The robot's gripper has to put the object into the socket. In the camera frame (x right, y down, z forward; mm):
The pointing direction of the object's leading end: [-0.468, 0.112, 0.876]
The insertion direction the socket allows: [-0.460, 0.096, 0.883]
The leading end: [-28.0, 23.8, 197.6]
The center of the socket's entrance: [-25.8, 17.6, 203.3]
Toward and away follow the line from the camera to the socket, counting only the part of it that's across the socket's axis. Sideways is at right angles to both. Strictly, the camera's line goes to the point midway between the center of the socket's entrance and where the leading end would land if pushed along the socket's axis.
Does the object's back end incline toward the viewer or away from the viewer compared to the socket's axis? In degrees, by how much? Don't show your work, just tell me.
1 degree away
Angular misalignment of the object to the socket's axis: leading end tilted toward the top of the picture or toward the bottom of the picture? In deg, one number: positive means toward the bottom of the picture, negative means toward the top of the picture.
1
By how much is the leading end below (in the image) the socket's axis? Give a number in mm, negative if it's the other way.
7
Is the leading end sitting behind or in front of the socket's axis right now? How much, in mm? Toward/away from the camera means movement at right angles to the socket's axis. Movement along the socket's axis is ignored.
4 mm in front
